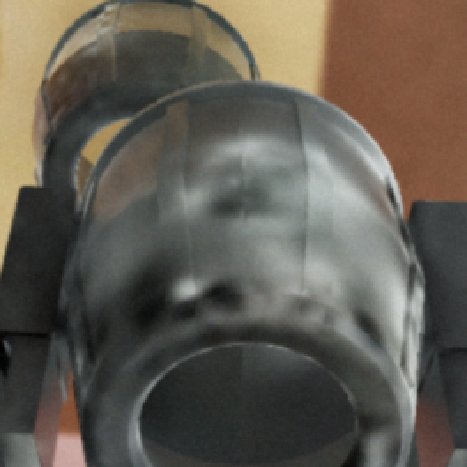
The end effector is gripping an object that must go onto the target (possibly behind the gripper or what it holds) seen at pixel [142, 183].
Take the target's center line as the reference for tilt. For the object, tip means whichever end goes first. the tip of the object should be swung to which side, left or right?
left
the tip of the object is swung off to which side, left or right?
right
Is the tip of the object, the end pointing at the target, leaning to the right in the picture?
Yes
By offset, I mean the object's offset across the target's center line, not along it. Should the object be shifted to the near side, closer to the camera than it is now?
No
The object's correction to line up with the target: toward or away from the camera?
Away
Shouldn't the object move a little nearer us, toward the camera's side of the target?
No
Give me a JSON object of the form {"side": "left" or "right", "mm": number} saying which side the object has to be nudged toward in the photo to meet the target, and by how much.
{"side": "left", "mm": 15.5}
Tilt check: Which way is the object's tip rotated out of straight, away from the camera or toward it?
The tip is rotated 3° toward the camera.
